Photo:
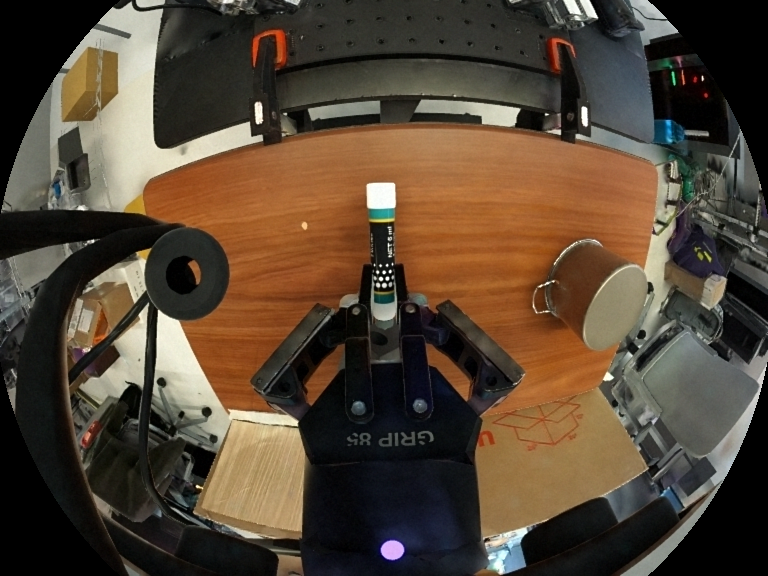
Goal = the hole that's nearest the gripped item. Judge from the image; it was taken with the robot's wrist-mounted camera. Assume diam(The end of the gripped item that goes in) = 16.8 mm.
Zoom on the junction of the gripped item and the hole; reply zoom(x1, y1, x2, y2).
zoom(350, 260, 490, 400)
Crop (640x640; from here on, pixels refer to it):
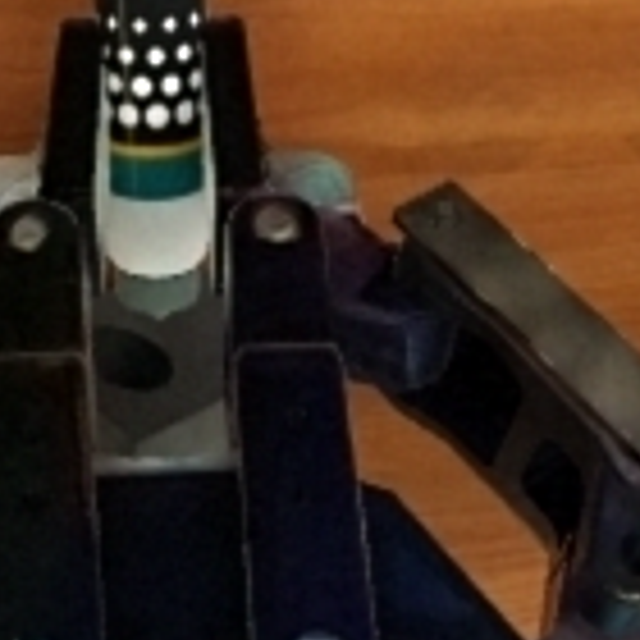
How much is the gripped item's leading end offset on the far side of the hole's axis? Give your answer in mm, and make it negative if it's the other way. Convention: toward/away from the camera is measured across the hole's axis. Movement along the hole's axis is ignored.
-11.9
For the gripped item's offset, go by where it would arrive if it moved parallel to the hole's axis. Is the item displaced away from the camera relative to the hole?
No
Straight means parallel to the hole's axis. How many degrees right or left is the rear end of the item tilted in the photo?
20° left.
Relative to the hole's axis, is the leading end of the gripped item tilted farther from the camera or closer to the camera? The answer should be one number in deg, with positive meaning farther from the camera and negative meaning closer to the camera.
-1
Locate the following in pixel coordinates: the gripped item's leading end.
(158, 317)
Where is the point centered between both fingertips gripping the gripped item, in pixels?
(152, 63)
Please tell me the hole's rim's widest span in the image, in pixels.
103 px
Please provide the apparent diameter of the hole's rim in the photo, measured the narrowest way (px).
57 px
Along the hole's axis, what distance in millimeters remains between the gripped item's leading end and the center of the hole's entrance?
17.9 mm
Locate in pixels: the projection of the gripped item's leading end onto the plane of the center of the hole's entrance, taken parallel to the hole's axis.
(125, 399)
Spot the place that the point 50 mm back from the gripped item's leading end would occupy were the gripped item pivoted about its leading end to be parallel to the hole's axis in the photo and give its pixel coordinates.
(268, 42)
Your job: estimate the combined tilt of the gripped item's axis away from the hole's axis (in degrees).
20°
